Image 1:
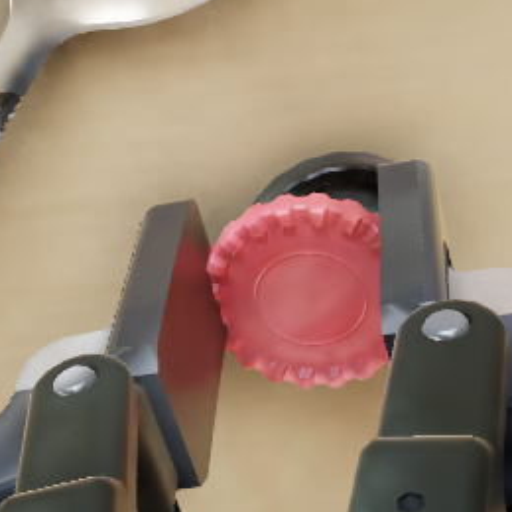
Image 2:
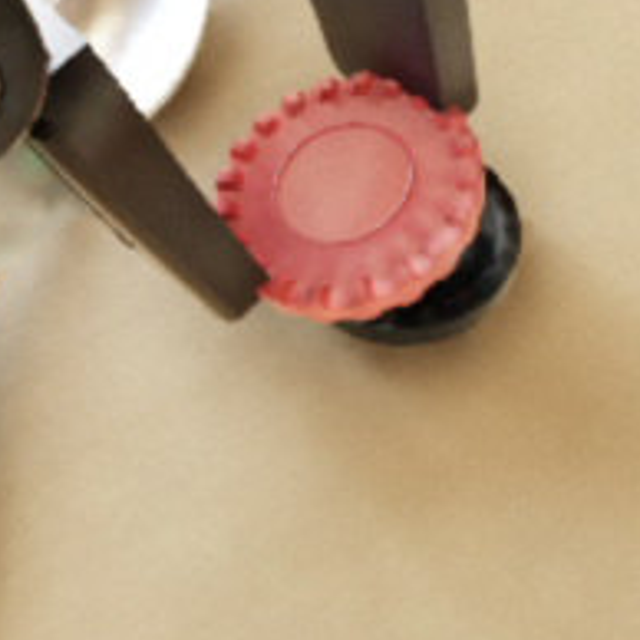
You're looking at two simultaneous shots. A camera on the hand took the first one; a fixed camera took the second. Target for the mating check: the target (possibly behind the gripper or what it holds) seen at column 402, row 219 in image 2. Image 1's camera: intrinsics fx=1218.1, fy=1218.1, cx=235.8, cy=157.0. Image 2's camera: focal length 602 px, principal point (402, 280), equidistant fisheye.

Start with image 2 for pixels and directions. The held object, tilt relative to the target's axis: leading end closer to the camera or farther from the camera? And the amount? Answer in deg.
6.6° farther

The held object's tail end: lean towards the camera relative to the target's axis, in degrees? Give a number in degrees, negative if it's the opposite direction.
+6.6

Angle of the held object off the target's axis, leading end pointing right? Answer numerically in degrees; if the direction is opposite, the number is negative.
+11.1

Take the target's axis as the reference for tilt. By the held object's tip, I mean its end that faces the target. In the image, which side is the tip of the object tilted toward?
Right

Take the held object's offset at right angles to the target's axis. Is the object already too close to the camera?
Yes

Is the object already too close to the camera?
Yes
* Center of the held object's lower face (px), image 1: (312, 283)
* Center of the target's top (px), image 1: (346, 257)
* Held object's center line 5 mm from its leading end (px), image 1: (310, 303)
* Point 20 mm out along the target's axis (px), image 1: (373, 334)
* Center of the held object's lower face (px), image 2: (350, 198)
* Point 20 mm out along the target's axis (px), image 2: (402, 105)
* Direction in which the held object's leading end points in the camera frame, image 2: [0.18, 0.41, 0.90]
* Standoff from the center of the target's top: 7.5 mm
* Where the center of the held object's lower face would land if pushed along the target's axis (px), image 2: (354, 235)
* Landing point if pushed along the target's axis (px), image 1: (303, 256)

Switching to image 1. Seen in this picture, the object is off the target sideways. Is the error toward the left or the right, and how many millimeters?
Toward the left, 6.1 mm

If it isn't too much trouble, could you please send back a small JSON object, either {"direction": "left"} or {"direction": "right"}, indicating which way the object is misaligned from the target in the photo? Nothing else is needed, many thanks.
{"direction": "left"}

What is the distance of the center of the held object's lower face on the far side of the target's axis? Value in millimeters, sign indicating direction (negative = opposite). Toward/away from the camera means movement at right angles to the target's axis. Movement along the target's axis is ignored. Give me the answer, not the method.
-2.8

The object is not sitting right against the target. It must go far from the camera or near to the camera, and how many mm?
Far from the camera, by 2.8 mm.
